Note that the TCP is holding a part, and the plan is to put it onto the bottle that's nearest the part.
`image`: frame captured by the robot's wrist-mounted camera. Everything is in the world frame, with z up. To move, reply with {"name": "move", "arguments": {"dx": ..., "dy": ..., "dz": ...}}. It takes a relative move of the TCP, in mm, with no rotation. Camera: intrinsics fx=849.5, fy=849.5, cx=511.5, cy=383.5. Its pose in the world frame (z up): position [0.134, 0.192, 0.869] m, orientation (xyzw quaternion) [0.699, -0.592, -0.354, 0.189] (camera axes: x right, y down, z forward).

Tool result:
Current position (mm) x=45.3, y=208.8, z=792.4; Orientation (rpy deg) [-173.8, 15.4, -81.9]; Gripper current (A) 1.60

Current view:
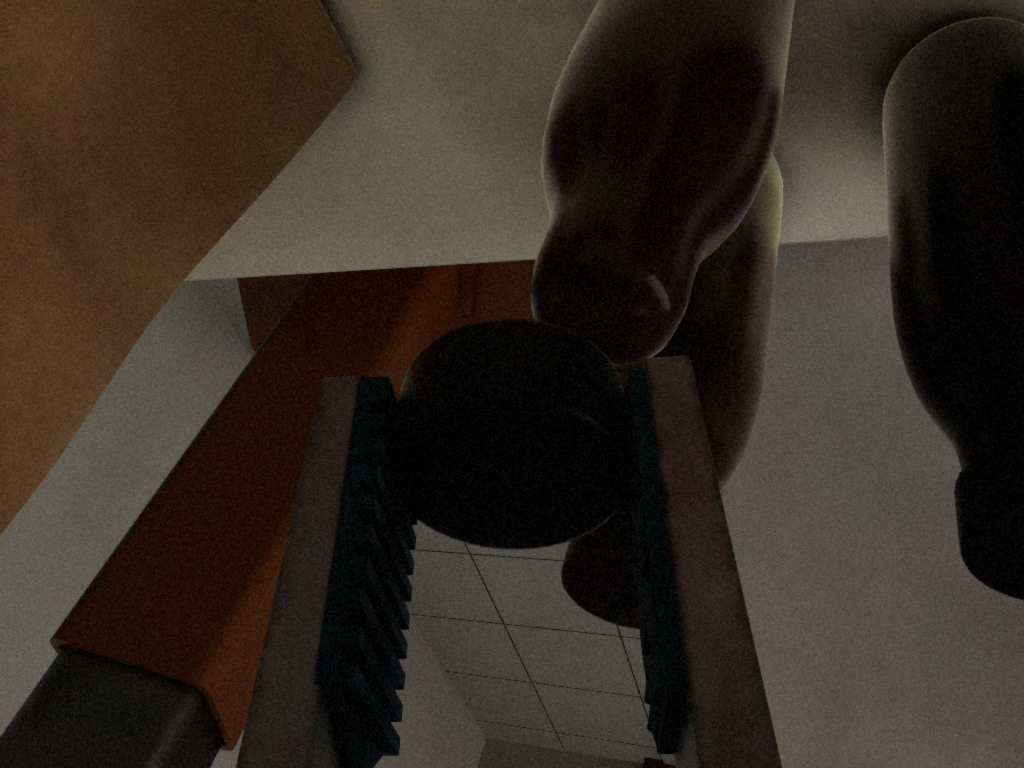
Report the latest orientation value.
[-173.8, 15.4, -81.9]
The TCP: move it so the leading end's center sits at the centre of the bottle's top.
{"name": "move", "arguments": {"dx": -5.3, "dy": -7.6, "dz": -26.9}}
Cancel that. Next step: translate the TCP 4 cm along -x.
{"name": "move", "arguments": {"dx": -40.0, "dy": 0.0, "dz": 0.0}}
